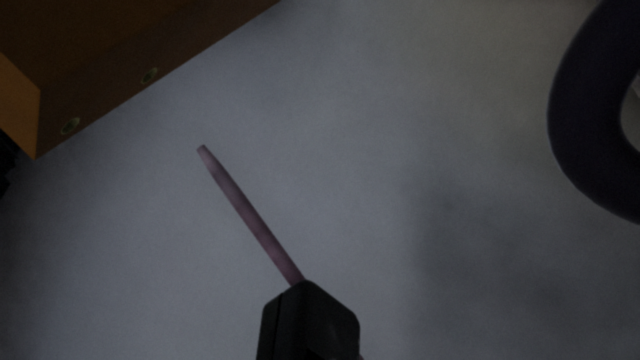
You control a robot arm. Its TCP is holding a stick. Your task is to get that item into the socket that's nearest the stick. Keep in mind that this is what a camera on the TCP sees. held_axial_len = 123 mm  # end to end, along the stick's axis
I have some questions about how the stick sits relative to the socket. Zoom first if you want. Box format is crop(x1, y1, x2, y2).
crop(80, 40, 310, 270)
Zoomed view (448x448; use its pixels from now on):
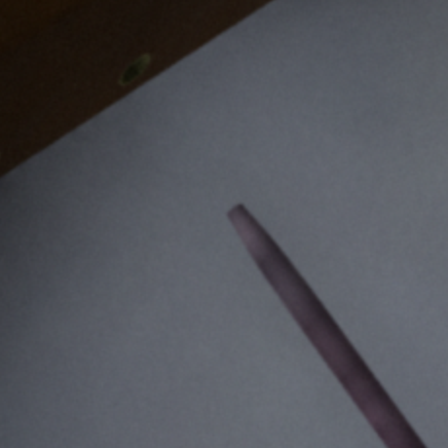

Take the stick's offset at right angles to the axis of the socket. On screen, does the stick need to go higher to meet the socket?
Yes

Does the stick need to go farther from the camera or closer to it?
Closer to the camera, by 3.9 mm.

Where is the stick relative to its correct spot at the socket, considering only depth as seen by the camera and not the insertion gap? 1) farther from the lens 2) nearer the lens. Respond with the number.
1

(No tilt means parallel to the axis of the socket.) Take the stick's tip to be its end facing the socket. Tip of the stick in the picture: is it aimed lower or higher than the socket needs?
higher

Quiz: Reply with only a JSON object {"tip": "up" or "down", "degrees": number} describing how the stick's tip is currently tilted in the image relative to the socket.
{"tip": "up", "degrees": 10}
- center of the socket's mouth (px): (134, 69)
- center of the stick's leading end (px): (234, 209)
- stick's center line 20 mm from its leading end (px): (320, 328)
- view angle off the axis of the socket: 71°
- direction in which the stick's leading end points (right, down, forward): [-0.59, -0.81, 0.04]
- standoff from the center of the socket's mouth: 2.19 cm
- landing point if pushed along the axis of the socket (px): (119, 98)
